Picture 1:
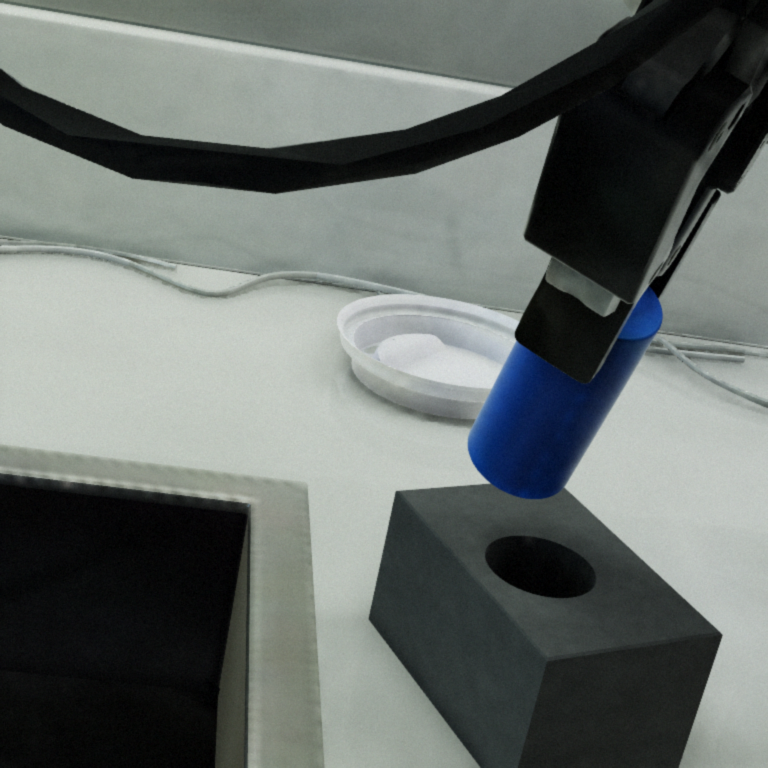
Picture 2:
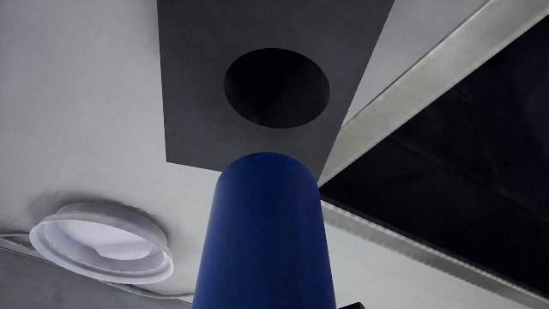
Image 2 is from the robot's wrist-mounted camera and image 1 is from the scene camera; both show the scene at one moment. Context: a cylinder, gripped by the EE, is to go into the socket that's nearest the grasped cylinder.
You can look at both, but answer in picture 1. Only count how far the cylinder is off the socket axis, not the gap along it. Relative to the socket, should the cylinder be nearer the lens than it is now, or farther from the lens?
Nearer
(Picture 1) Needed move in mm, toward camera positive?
12.3 mm
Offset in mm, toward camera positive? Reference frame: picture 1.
-12.3 mm
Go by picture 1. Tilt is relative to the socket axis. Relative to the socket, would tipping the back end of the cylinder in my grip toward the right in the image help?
No
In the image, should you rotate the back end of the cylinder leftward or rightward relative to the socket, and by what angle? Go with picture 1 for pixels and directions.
Leftward, 11°
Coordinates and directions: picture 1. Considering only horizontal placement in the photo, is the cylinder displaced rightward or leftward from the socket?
It's displaced leftward.
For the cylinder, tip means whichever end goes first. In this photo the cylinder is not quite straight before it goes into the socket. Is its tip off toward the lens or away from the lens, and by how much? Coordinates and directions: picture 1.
Away from the lens, 19°
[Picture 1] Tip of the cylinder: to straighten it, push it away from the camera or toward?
Toward
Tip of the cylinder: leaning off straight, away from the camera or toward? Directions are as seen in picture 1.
Away
